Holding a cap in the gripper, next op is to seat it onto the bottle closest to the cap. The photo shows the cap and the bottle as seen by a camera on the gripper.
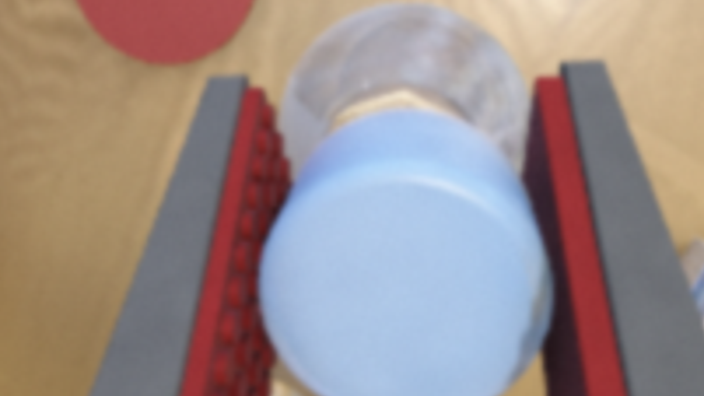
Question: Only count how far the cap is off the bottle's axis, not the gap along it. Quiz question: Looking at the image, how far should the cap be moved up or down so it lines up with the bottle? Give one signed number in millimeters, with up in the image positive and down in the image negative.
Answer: +2 mm

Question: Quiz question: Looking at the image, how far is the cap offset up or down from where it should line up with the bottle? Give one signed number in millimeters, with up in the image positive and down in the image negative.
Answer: -2 mm

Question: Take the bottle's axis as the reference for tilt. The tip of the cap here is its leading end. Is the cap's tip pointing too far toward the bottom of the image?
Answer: No

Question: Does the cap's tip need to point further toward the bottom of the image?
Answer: Yes

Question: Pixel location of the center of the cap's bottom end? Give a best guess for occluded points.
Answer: (407,222)

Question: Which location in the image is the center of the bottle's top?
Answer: (393,185)

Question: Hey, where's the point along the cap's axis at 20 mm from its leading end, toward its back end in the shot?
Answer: (402,295)

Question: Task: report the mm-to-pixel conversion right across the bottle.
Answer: 6.5

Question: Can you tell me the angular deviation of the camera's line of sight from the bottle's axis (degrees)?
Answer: 12.2°

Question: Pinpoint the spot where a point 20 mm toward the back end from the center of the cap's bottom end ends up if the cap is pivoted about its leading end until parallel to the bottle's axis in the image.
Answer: (404,271)

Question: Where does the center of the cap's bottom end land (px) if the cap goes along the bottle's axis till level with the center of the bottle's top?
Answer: (409,199)
